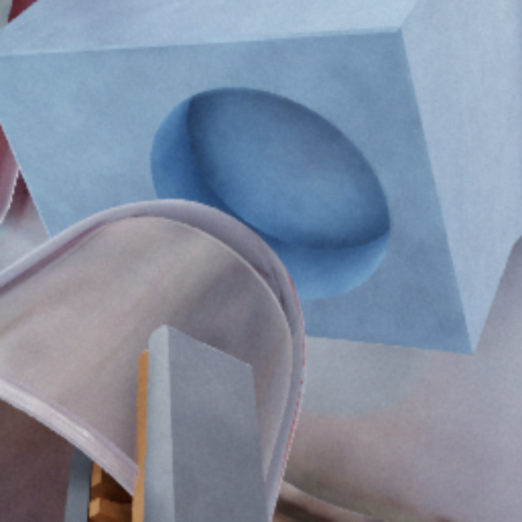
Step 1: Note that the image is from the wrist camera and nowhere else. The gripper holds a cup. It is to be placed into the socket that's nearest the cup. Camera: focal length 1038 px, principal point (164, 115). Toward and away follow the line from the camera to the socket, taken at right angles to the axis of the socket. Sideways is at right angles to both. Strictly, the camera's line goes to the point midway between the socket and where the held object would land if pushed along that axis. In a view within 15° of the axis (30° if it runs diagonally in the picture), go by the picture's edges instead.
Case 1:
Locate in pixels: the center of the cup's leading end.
(205, 282)
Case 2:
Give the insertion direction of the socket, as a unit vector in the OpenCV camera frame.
[0.46, -0.52, 0.72]
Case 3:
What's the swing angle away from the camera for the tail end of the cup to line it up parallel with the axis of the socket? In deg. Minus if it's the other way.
0
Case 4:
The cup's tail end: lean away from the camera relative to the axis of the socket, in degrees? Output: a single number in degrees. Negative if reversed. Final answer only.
0
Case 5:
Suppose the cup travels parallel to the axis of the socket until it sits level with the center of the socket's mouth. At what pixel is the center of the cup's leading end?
(273, 183)
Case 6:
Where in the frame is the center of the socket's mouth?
(264, 198)
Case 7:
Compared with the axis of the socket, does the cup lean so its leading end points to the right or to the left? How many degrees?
Right, 1 deg
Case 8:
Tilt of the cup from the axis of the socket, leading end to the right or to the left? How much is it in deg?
Right, 1 deg
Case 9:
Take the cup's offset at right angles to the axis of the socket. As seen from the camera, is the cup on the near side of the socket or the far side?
near
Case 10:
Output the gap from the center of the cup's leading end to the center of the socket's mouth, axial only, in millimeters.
33.2 mm
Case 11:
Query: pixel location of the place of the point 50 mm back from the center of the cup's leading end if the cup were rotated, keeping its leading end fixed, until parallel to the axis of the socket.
(66, 487)
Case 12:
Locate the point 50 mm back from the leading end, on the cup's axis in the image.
(60, 483)
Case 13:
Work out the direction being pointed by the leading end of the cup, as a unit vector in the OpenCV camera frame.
[0.48, -0.51, 0.72]
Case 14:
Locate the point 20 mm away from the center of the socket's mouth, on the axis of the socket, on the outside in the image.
(225, 256)
